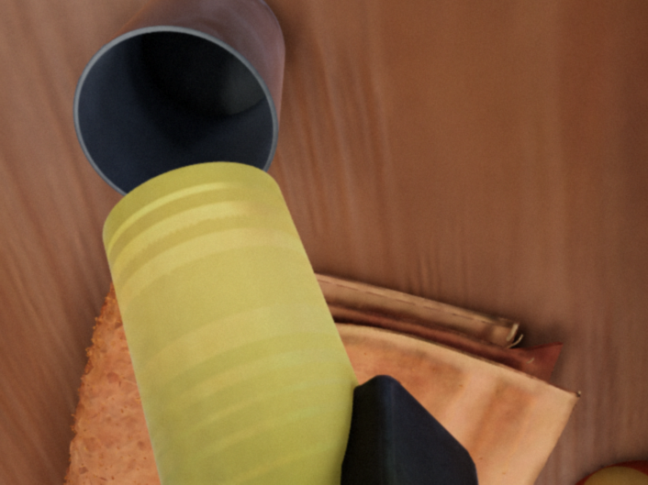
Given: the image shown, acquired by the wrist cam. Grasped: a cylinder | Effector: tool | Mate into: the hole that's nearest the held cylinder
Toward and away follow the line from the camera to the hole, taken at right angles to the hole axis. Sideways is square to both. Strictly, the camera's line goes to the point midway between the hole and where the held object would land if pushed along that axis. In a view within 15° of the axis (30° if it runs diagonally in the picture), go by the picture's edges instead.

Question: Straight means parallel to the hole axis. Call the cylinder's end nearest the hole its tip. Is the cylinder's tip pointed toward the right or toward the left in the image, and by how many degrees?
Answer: Toward the left, 29°

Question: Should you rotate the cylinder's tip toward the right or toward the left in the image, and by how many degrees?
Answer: Toward the right, 29°

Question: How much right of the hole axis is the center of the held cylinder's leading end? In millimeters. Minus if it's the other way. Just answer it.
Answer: +9.0

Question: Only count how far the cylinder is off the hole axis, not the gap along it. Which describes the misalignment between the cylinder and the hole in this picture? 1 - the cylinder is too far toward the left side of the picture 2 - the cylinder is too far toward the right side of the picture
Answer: 2

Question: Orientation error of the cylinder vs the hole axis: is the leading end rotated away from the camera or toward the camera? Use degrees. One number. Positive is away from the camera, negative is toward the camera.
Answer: -19

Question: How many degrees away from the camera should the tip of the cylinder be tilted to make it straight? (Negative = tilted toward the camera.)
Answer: 19°
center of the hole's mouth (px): [177, 127]
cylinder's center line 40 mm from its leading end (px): [270, 451]
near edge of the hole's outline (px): [208, 39]
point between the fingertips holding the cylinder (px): [322, 472]
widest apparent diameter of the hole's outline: 199 px
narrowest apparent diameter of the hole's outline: 173 px
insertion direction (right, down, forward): [-0.06, -0.49, 0.87]
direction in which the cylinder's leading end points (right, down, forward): [-0.37, -0.80, 0.47]
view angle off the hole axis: 24°
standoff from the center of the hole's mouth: 41.0 mm
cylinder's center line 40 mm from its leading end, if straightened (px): [144, 391]
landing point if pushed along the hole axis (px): [223, 126]
